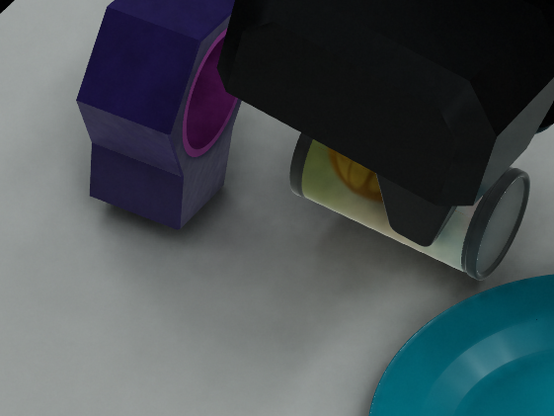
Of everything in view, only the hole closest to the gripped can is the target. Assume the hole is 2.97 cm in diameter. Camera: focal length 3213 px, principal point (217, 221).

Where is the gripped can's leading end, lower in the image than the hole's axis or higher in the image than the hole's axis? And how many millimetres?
Lower, 2.6 mm
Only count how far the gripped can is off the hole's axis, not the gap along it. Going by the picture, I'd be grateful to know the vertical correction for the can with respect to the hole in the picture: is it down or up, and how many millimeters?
Up, 2.6 mm
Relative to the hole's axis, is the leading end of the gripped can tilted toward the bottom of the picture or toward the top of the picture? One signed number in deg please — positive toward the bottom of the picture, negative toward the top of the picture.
-3.3
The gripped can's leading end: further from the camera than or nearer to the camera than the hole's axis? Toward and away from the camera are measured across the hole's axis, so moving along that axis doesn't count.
Further
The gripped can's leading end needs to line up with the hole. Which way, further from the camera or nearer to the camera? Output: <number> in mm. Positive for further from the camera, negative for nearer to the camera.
-16.8
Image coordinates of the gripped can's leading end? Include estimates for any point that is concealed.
(317, 140)
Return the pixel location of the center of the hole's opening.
(215, 91)
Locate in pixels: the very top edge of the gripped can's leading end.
(341, 87)
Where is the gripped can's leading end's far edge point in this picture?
(335, 147)
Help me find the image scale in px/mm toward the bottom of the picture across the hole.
4.2
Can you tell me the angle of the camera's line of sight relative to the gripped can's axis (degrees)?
70.8°
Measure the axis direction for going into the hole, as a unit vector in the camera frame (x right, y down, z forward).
[-0.88, -0.34, 0.33]
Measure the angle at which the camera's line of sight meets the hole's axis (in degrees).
69.9°
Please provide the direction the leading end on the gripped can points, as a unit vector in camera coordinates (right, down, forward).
[-0.85, -0.39, 0.35]
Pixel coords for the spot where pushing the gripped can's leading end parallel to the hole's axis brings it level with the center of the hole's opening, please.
(234, 109)
